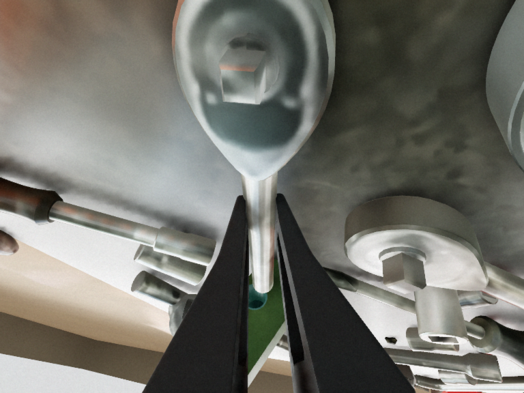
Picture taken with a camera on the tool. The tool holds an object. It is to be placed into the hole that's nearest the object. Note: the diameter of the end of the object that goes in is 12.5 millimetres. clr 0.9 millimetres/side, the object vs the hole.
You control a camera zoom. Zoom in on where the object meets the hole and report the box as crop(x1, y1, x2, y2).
crop(210, 230, 310, 330)
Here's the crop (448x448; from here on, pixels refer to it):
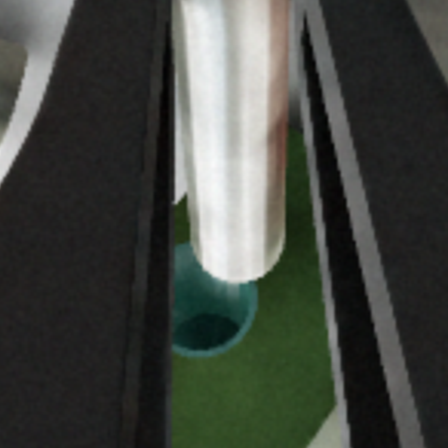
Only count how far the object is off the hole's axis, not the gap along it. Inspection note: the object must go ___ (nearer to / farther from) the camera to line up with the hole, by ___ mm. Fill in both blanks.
Nearer to, 4.4 mm
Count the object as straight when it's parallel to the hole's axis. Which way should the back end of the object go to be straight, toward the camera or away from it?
Toward the camera, by 6.3°.
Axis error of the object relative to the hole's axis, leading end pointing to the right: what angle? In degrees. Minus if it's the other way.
-0.7
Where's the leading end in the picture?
[237, 242]
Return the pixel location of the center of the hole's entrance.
[199, 297]
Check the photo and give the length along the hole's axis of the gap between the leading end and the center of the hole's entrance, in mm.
8.5
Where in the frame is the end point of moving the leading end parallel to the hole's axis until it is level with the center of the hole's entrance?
[238, 262]
